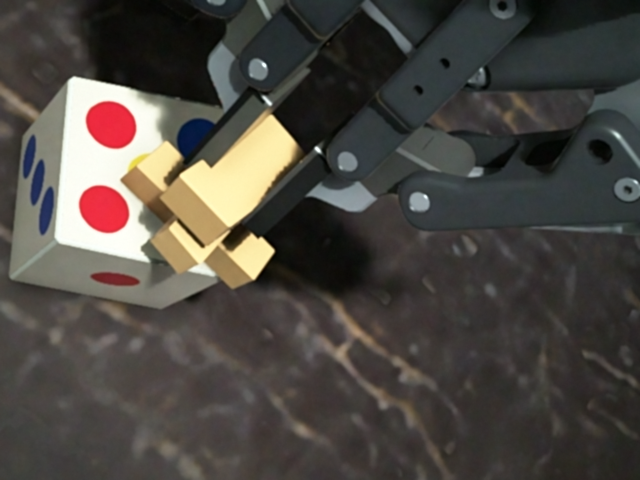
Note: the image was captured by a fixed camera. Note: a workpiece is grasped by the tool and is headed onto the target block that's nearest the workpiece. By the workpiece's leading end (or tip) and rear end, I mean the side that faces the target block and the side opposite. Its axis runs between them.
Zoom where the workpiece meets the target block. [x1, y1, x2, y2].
[80, 120, 340, 380]
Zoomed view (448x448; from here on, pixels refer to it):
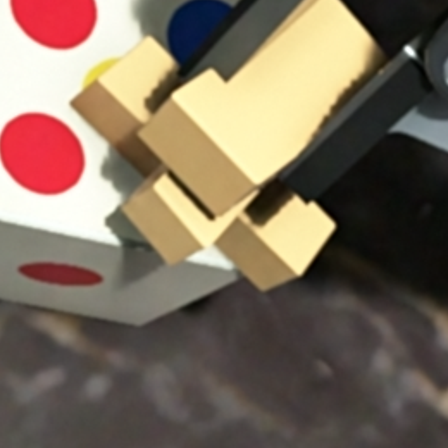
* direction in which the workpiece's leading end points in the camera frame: [-0.49, 0.35, 0.80]
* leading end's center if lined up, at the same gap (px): (267, 127)
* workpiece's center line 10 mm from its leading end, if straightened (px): (280, 104)
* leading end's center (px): (252, 122)

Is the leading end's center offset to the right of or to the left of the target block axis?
left

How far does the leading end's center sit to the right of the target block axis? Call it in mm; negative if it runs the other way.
-2.5
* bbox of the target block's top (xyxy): [149, 22, 360, 248]
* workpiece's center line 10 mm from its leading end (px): (279, 96)
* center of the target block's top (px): (259, 131)
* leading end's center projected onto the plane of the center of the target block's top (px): (245, 127)

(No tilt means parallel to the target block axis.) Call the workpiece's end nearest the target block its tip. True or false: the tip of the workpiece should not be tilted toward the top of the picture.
False

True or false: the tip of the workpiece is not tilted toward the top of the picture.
True

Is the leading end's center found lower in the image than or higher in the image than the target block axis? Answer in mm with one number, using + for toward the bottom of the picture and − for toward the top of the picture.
-0.4

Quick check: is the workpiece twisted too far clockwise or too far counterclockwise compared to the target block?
clockwise

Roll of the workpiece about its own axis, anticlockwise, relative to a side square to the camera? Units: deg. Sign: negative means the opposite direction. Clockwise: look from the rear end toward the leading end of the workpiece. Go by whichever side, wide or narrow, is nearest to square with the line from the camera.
-7
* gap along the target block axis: 2.8 mm
